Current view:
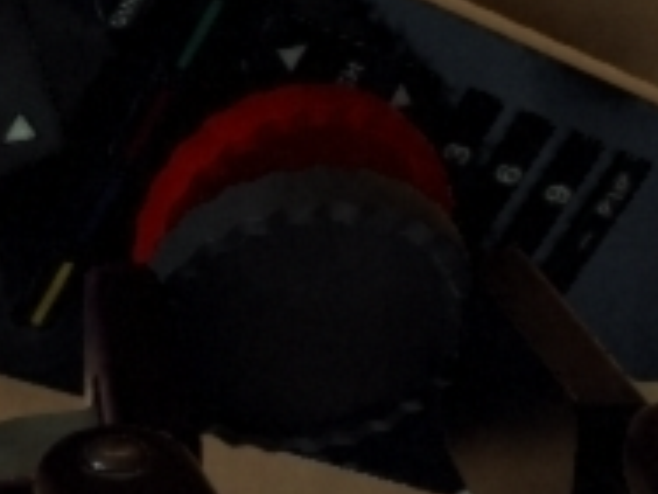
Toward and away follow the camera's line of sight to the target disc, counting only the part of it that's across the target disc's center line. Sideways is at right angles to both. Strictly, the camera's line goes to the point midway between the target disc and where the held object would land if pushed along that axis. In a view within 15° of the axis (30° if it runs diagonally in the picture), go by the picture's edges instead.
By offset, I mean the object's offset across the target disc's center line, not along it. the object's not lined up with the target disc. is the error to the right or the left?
to the left

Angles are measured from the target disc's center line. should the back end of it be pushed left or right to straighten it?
right
